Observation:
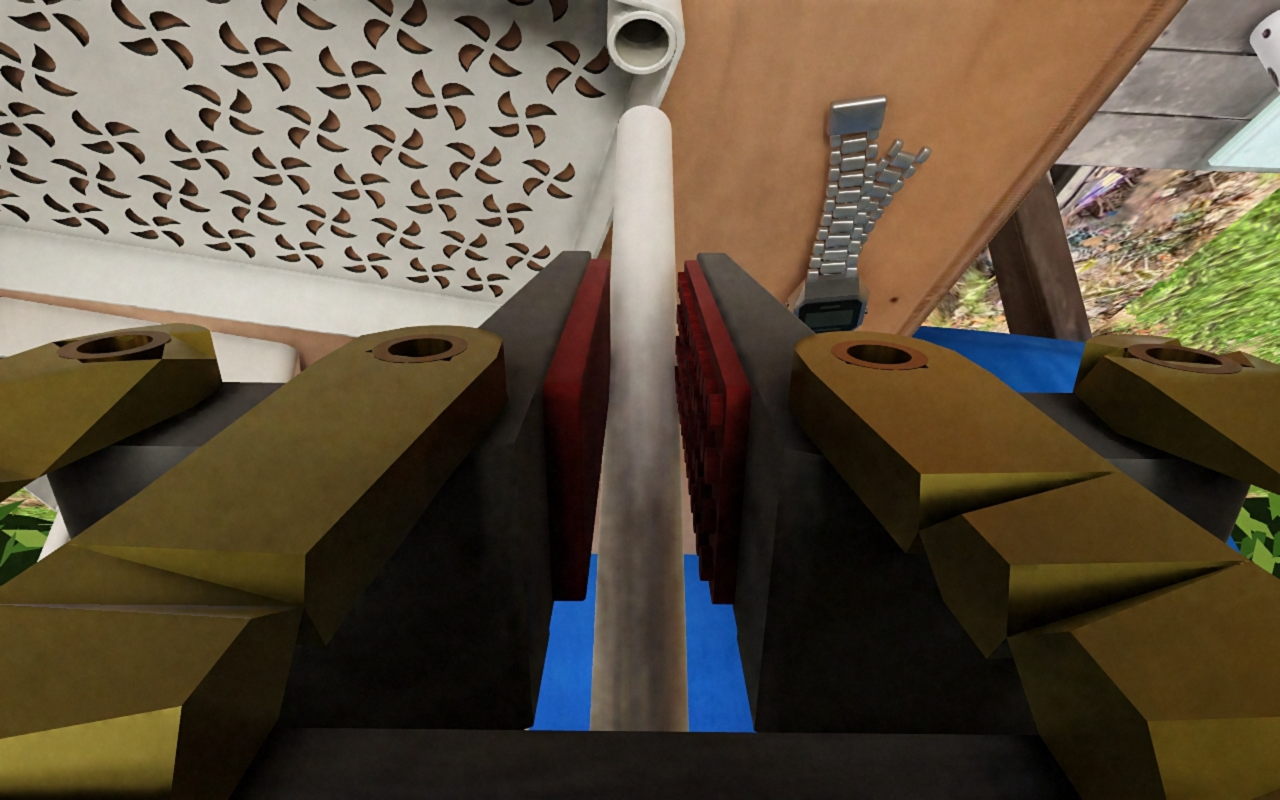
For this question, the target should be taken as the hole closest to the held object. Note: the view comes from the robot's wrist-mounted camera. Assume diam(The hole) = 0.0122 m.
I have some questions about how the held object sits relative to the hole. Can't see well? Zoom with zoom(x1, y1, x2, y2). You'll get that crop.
zoom(460, 0, 780, 320)
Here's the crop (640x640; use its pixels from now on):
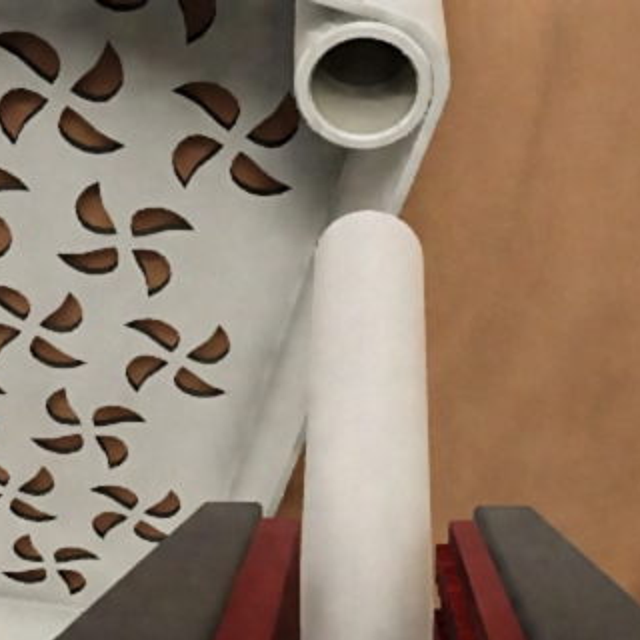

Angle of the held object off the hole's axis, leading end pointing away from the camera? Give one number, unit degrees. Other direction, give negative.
9

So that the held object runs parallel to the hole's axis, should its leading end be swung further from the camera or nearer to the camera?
Nearer

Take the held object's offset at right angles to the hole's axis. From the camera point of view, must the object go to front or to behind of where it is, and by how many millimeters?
To front, 5.8 mm

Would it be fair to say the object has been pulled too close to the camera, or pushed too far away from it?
pushed

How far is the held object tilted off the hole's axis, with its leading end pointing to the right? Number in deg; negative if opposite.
1

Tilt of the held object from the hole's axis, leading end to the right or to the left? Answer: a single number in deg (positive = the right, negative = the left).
1
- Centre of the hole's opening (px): [364, 90]
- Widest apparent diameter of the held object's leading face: 108 px
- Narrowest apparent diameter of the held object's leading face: 96 px
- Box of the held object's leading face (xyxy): [314, 208, 423, 305]
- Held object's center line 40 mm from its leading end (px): [366, 510]
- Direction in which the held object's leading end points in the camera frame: [0.01, -0.83, 0.56]
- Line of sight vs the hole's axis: 37 degrees
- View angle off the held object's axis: 34 degrees
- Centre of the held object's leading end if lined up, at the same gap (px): [366, 217]
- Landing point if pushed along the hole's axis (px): [366, 134]
